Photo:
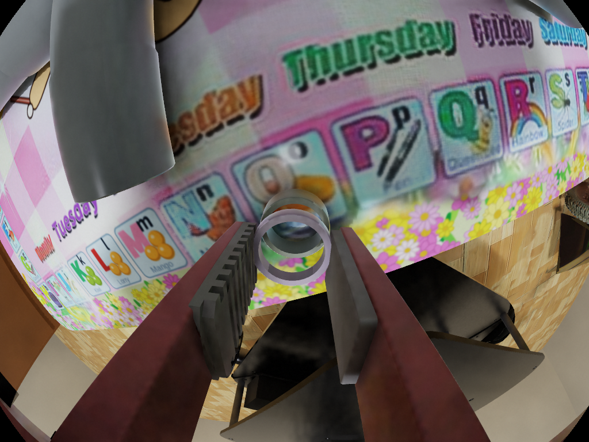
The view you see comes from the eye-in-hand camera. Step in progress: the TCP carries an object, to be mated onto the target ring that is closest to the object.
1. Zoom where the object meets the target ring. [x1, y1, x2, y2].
[220, 180, 360, 320]
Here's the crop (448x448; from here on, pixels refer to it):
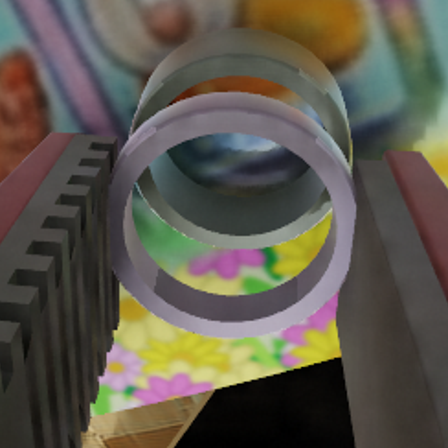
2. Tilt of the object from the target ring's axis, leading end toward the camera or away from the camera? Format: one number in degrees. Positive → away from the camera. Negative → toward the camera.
7
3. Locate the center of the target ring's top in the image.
[239, 160]
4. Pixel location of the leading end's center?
[231, 209]
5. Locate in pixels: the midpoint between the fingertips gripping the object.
[230, 237]
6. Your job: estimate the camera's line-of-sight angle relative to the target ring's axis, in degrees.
30
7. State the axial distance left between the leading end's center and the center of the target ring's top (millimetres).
10.2
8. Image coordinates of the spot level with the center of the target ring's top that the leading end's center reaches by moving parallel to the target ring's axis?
[236, 157]
